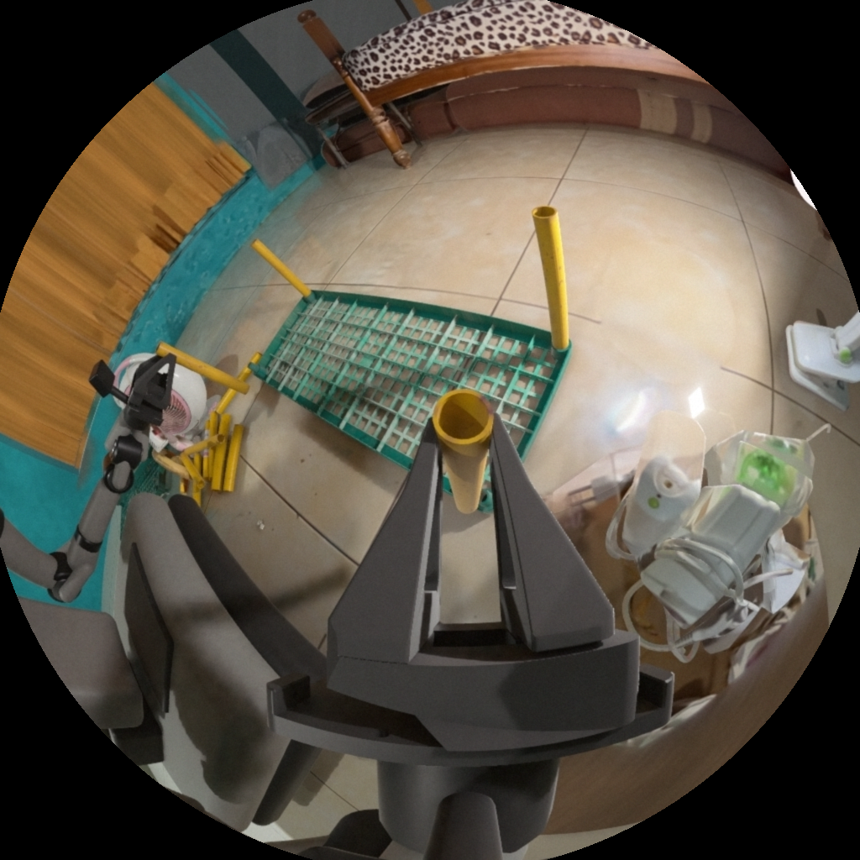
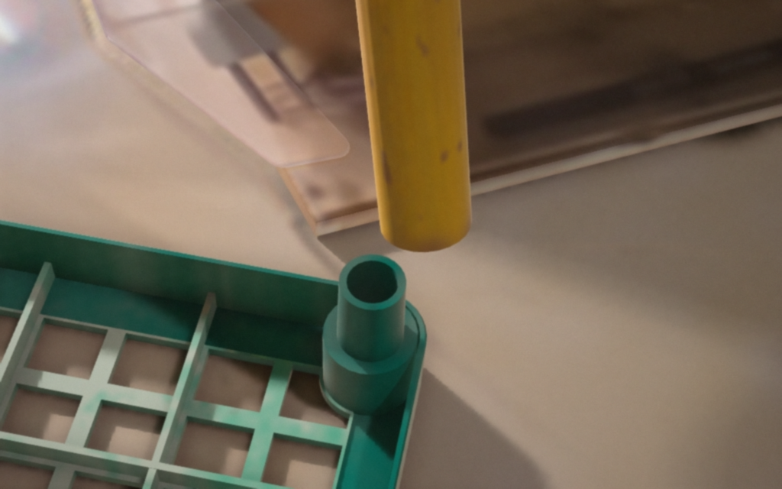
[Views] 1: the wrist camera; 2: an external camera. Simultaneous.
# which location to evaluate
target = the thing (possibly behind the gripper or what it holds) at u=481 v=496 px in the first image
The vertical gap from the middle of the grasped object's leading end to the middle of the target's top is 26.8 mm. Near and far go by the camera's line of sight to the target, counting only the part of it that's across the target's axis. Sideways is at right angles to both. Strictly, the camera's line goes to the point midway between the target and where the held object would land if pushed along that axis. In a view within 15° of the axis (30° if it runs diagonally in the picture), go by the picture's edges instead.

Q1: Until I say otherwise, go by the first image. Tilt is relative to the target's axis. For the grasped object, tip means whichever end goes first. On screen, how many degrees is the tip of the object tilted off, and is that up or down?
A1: 8.9°, down
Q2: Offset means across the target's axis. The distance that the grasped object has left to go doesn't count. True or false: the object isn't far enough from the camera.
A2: False
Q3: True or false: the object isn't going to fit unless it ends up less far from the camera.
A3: True
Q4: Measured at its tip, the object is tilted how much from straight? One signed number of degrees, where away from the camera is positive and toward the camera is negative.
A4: +12.9°
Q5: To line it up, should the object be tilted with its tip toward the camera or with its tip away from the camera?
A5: Tilt it 12.9° with its tip toward the camera.
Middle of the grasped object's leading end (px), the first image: (467, 502)
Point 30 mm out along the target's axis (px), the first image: (473, 491)
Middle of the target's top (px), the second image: (372, 281)
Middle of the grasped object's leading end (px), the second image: (425, 222)
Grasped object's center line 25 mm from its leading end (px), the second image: (418, 125)
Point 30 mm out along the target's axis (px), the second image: (375, 201)
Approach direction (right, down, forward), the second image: [-0.03, 0.59, 0.81]
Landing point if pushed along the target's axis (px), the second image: (419, 293)
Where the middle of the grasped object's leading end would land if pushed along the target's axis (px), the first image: (474, 506)
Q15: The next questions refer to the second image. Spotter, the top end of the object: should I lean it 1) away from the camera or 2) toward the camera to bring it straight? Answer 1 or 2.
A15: 2
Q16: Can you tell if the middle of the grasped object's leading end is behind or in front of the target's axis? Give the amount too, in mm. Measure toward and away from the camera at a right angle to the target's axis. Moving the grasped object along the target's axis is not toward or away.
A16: 2.4 mm in front
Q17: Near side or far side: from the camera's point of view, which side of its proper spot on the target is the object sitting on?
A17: Near side
